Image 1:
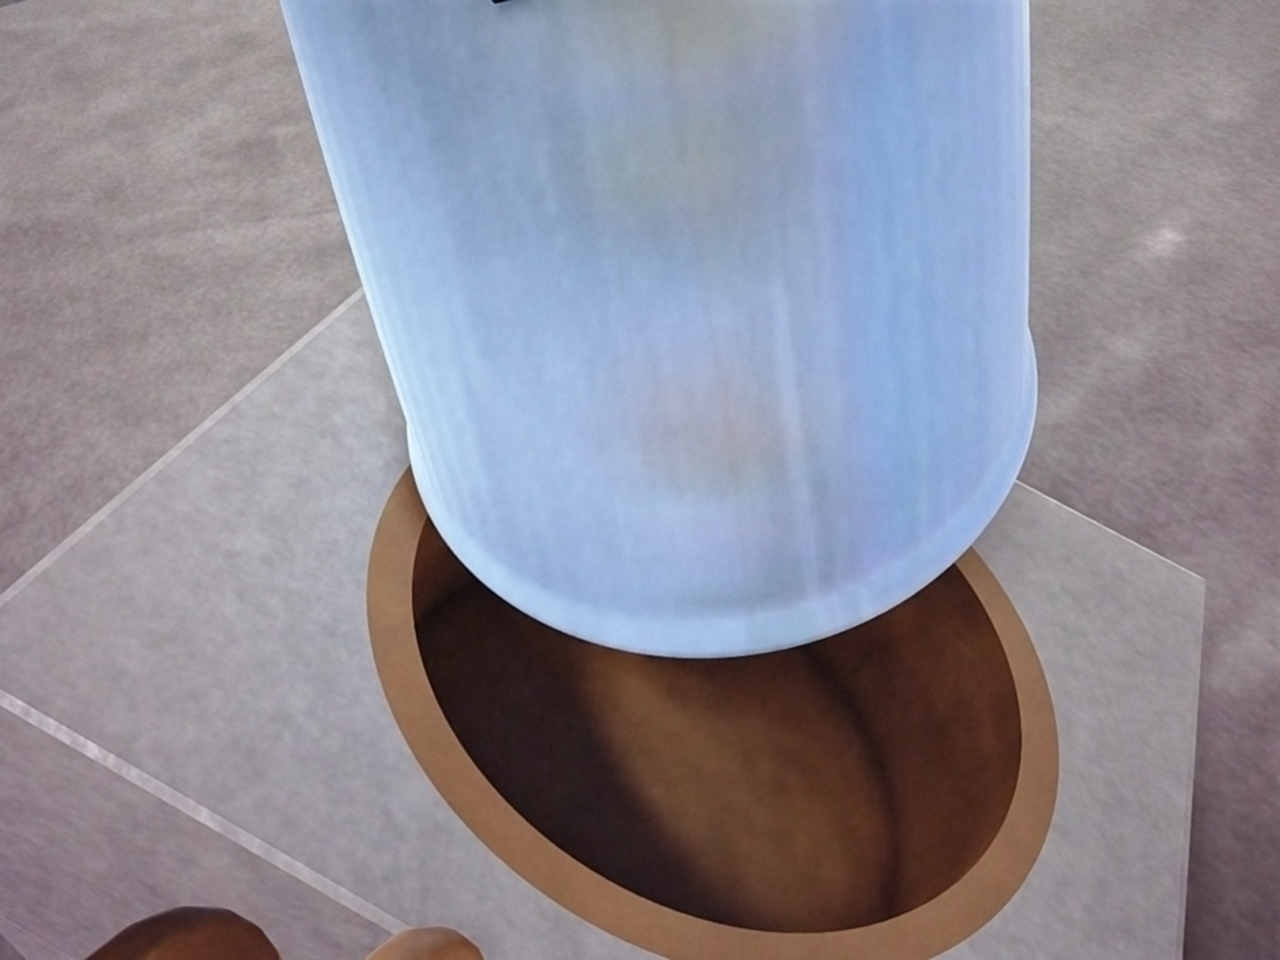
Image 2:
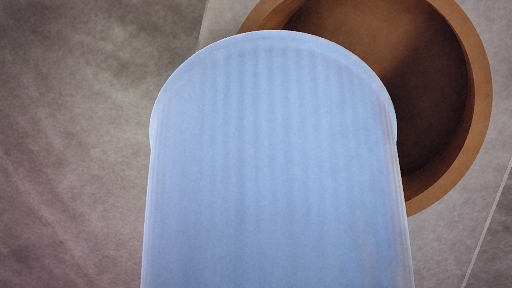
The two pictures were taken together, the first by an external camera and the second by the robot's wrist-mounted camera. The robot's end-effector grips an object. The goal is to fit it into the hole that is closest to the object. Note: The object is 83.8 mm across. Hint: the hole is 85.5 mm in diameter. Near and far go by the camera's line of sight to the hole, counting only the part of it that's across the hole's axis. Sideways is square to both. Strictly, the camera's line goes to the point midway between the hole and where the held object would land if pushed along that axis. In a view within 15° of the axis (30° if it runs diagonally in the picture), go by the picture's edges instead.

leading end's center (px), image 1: [712, 376]
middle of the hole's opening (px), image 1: [730, 622]
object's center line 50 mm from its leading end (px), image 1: [666, 74]
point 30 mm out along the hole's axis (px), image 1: [820, 471]
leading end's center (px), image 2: [272, 142]
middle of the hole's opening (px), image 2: [348, 99]
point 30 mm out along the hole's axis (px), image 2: [334, 113]
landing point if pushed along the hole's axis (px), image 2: [287, 131]
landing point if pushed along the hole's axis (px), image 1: [663, 480]
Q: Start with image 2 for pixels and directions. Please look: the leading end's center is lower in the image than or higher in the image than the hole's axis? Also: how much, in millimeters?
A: lower, 12.8 mm
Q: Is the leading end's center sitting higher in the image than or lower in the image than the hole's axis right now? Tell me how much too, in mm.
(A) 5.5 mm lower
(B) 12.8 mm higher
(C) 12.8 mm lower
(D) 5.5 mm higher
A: C
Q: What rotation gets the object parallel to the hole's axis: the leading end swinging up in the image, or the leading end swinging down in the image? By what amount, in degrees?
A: down, 23.2°
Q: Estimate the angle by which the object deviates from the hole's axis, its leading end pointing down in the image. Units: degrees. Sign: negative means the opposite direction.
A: -23.2
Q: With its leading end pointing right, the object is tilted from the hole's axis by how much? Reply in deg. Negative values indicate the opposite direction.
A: -15.1
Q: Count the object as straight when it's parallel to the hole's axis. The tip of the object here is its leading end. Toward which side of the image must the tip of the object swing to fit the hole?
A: Right
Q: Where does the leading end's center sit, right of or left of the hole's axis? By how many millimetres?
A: left, 22.5 mm
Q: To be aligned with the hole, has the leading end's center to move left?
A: no
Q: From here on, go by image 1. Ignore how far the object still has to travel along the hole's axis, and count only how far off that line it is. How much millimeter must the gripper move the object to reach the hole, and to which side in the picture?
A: 17.6 mm to the right
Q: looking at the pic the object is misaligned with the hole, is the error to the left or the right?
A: to the left
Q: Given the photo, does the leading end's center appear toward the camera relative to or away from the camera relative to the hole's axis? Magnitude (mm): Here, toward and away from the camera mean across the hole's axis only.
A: away, 19.0 mm
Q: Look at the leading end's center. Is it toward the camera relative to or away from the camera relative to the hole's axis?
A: away
